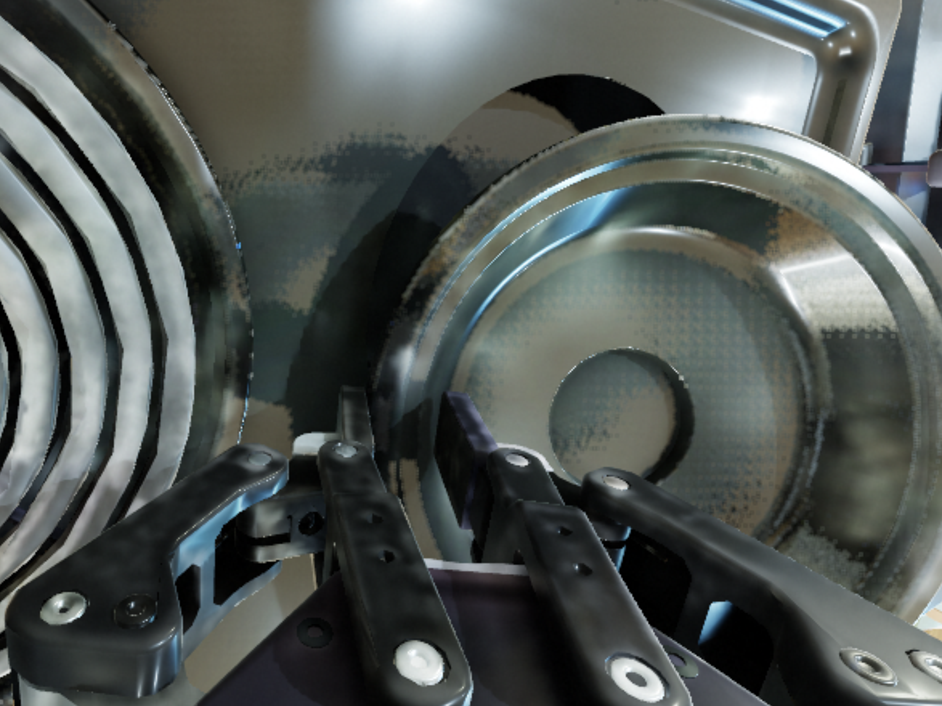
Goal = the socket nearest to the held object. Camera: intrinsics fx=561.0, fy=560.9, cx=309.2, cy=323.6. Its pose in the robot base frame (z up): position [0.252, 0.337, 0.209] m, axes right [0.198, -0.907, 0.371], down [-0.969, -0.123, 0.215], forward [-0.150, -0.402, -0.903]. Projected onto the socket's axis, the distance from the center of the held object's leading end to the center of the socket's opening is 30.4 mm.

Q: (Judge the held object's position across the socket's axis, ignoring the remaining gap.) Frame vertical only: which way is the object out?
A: Toward the bottom

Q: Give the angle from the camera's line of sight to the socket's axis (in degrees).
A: 47 degrees

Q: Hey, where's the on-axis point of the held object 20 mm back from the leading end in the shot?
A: [649, 436]

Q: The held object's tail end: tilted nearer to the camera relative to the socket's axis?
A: yes

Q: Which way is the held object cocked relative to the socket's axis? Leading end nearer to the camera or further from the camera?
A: further

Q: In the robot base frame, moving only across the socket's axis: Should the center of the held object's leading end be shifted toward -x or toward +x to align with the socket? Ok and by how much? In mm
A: +x, 32 mm

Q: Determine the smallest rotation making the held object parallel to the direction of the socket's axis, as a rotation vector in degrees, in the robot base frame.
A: [21, -4, 0]

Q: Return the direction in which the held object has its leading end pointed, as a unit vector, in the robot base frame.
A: [-0.06, -0.36, -0.93]

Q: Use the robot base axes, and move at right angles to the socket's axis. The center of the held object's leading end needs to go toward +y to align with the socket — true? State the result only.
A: yes

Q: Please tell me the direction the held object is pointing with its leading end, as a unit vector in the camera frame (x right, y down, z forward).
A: [-0.03, -0.10, 0.99]

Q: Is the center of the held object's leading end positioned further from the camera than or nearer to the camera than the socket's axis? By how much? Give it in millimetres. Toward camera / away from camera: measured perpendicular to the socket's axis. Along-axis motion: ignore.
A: further, 9 mm

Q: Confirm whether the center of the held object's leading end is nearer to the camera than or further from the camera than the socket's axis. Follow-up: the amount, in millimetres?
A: further, 9 mm

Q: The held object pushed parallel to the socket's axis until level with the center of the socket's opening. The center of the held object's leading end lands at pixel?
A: [547, 391]

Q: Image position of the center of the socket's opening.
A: [560, 311]

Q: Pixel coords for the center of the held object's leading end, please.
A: [613, 419]
